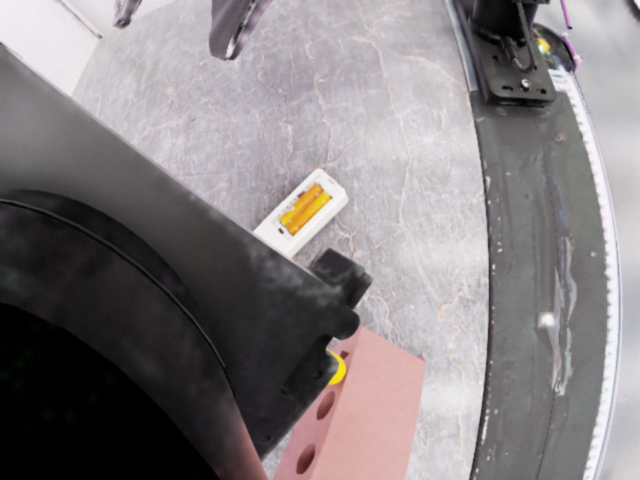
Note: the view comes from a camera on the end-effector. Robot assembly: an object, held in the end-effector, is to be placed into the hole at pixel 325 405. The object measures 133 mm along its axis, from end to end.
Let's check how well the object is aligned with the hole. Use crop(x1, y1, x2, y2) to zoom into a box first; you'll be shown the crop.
crop(290, 280, 450, 440)
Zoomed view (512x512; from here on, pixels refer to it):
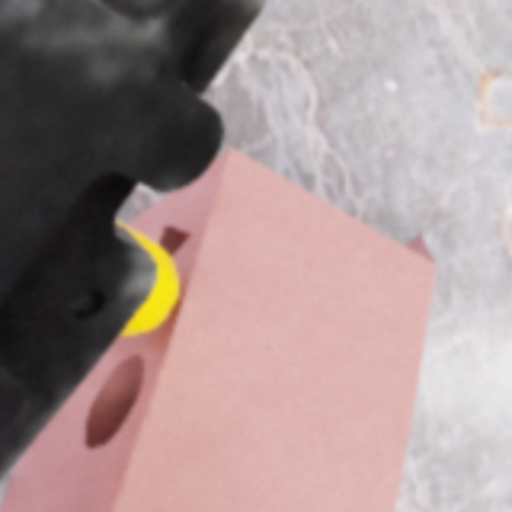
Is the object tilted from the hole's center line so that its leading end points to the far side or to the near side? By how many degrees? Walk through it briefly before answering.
If it were straight, the object would be seen about 70° from end-on
It's seen about 57° from end-on
Its back end leans 70 - 57 = 13° to the near side, so its leading end points to the far side
So: 13° to the far side
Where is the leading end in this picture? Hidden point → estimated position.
(161, 304)
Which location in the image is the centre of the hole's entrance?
(113, 401)
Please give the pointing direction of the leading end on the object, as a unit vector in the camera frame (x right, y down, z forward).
[0.76, 0.59, 0.29]
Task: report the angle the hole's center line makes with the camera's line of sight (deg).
69
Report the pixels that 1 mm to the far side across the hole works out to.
2.1
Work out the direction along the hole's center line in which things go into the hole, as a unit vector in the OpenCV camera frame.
[0.84, 0.54, 0.08]
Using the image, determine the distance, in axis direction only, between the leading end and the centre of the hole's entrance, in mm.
1.6
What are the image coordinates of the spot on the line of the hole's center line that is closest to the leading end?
(105, 397)
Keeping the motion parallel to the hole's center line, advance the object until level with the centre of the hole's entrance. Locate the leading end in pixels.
(169, 308)
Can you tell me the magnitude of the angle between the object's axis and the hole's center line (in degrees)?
13
